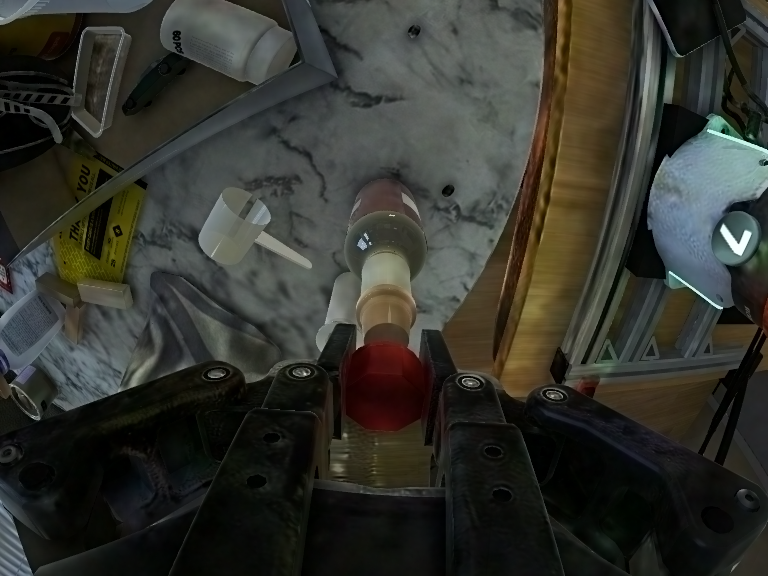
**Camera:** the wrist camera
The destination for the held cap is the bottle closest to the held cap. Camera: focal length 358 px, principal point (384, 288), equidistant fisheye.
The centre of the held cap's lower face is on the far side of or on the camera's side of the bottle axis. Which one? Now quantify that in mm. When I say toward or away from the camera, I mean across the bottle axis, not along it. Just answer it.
8.7 mm to the camera's side
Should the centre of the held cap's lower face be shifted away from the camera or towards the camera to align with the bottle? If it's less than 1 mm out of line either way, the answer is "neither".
away
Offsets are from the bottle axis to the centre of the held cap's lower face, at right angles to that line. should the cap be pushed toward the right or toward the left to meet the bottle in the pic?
toward the right
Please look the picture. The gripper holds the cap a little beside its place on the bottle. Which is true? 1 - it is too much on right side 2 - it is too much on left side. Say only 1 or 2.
2
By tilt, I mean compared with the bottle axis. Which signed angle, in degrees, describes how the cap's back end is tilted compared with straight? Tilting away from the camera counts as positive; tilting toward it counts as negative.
-3°
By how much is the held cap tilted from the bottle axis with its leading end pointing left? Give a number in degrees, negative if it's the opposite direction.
-2
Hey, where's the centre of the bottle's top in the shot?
(386, 341)
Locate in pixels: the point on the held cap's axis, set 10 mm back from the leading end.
(383, 393)
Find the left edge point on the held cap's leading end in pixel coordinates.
(346, 371)
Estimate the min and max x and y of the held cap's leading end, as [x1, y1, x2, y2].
[346, 340, 422, 399]
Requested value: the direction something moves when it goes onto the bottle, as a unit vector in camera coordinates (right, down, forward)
[0.00, -0.49, 0.87]
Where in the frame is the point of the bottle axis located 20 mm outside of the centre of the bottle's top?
(386, 377)
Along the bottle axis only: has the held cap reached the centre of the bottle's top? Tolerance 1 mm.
no
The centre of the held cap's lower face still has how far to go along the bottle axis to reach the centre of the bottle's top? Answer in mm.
26.5 mm
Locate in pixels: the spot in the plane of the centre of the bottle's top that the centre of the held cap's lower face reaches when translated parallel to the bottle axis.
(384, 323)
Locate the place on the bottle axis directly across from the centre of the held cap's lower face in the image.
(387, 390)
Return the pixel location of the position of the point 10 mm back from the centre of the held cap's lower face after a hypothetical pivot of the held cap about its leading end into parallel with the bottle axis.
(384, 394)
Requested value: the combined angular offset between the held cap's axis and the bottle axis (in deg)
4
